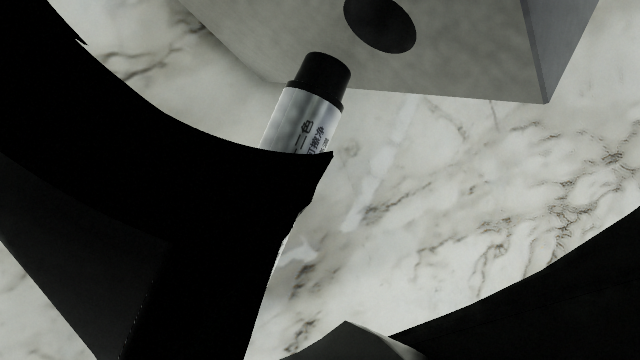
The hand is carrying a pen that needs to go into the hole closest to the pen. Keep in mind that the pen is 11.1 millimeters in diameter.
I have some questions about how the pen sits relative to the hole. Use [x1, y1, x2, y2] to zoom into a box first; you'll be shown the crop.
[270, 0, 500, 230]
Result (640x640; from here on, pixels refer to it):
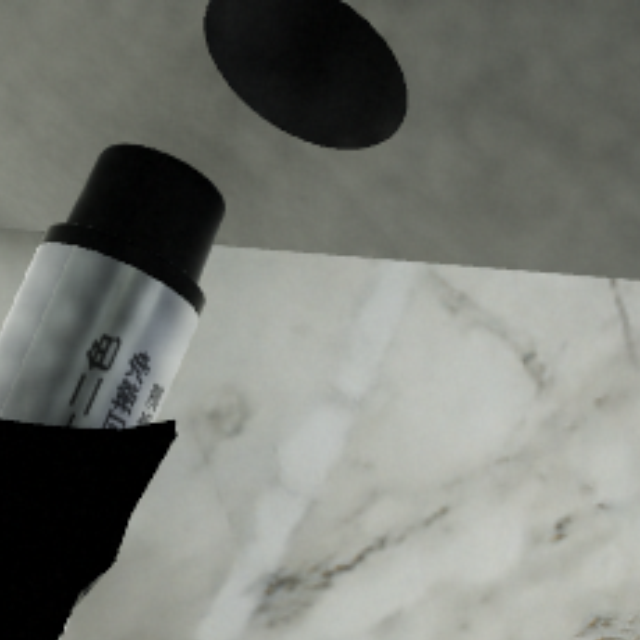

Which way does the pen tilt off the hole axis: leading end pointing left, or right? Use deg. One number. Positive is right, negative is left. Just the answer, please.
-8

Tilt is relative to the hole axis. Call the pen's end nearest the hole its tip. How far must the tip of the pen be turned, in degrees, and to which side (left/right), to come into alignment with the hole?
8 degrees, right

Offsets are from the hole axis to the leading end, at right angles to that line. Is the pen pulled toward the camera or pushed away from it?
pushed

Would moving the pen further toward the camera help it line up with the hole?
Yes

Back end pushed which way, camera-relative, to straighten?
Toward the camera.

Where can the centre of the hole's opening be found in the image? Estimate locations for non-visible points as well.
[302, 69]

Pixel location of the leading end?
[165, 179]

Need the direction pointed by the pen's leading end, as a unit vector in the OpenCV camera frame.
[0.39, -0.92, 0.06]

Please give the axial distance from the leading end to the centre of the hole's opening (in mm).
6 mm

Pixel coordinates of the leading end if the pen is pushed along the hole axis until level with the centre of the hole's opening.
[213, 101]

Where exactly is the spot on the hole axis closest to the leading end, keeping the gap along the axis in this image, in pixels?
[248, 157]

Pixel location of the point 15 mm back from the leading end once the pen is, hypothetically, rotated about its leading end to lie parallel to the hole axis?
[43, 372]
